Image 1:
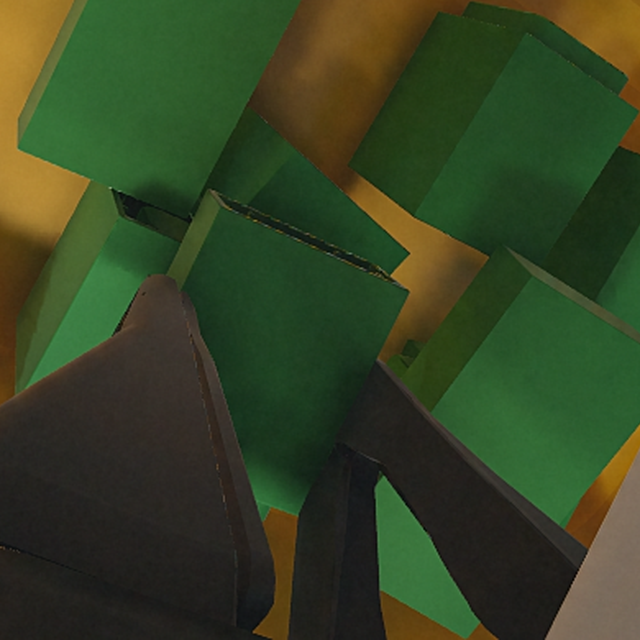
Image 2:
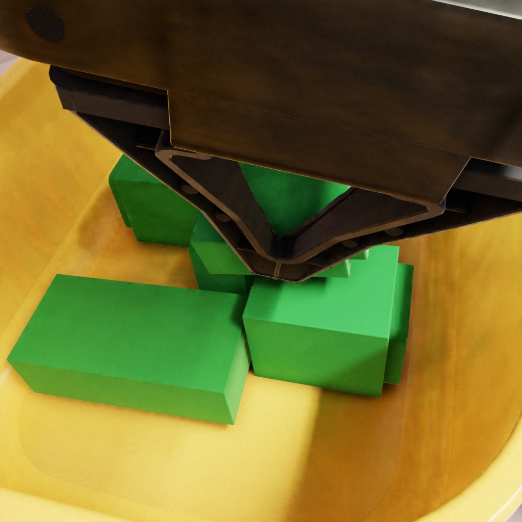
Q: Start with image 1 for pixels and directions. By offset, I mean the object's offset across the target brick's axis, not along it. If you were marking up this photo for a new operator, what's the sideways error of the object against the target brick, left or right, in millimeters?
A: Right, 15 mm
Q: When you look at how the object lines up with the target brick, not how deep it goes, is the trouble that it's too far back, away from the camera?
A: No
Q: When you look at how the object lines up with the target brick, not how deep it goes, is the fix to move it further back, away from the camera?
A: Yes
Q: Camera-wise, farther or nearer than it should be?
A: Nearer
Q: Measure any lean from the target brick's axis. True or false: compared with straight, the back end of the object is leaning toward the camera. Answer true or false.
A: true
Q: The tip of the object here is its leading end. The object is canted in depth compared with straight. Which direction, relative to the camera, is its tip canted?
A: Away from the camera
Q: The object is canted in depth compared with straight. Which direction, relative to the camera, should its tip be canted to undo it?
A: Toward the camera
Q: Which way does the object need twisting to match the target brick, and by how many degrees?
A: Clockwise, 2.2°
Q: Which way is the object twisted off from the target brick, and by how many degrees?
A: Counterclockwise, 2.2°
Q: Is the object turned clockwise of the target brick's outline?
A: No.
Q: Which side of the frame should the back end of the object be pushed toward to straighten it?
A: Right
